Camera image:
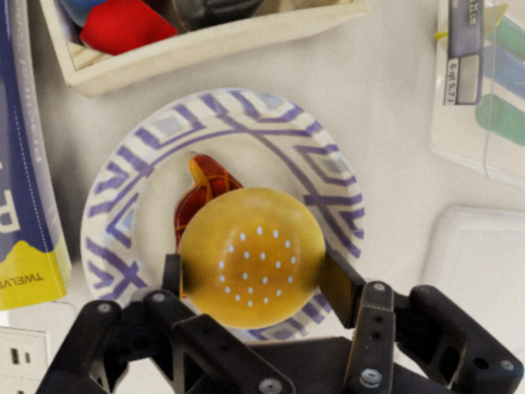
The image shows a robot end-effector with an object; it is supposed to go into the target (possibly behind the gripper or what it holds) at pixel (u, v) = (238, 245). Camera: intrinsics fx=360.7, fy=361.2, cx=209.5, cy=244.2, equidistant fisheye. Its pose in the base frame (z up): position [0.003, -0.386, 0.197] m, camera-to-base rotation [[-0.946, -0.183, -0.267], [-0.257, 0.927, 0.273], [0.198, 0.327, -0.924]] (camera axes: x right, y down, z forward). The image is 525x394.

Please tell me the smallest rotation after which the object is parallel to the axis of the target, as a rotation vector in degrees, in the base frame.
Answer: [2, -7, 0]

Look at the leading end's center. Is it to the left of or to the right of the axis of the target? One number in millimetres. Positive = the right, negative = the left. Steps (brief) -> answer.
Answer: Leading end at (252, 261), target at (238, 245)
Gap along the axis ≈ 8.7 mm
Pushed straight in, it lands at (247, 254)
Its miss has a component of 9.2 px to the right
Scale that way ≈ 1.93 px/mm
Offset = 9.2 / 1.93 = 4.8 mm
Answer: 4.8

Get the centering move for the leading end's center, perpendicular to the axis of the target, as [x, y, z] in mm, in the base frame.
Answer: [6.0, -3.8, 0.0]

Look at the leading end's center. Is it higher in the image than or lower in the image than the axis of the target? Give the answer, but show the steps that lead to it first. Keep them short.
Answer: Leading end at (252, 261), target at (238, 245)
Gap along the axis ≈ 8.7 mm
Pushed straight in, it lands at (247, 254)
Its miss has a component of 9.9 px toward the bottom of the picture
Scale that way ≈ 1.89 px/mm
Offset = 9.9 / 1.89 = 5.2 mm
Answer: Lower

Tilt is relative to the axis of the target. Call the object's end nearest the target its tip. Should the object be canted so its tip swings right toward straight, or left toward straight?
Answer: Left

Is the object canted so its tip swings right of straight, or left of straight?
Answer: Right

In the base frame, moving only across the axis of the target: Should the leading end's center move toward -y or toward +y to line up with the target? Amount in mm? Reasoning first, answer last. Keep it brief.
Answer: Move to the right ≈ -4.8 mm, along [-0.97, -0.26, 0.00]
Move toward the bottom of the picture ≈ -5.2 mm, along [-0.26, 0.97, 0.00]
y: -4.8 × -0.26 + -5.2 × 0.97 = -3.8 mm
Answer: -y, 3.8 mm

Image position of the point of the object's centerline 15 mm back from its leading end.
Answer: (258, 273)

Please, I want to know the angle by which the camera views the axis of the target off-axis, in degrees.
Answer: 25°

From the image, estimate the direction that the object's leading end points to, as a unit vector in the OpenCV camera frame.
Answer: [-0.07, -0.33, 0.94]

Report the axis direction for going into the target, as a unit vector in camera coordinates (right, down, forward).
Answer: [-0.20, -0.33, 0.92]

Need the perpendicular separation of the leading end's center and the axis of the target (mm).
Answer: 7.1 mm
